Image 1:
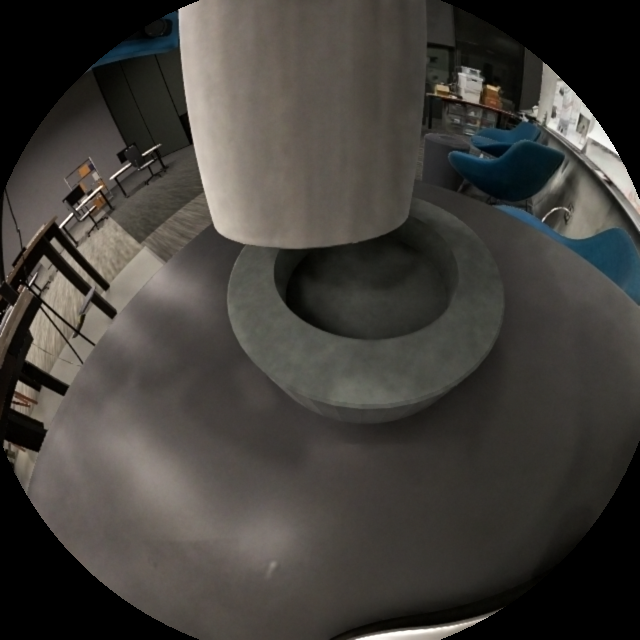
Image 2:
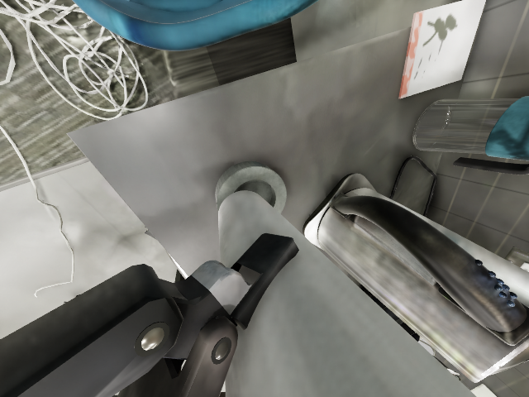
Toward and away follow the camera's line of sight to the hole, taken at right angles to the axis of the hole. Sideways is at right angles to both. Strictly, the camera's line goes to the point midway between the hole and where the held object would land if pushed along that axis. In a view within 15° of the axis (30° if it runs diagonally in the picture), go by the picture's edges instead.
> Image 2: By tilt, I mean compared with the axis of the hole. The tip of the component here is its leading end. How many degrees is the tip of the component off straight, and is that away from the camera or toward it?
11°, away from the camera
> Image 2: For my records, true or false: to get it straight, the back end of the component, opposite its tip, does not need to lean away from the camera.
False
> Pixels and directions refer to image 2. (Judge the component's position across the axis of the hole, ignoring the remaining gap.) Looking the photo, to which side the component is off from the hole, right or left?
Left
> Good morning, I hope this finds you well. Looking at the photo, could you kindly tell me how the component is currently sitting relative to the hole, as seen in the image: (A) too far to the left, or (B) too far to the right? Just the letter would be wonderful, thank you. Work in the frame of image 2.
A
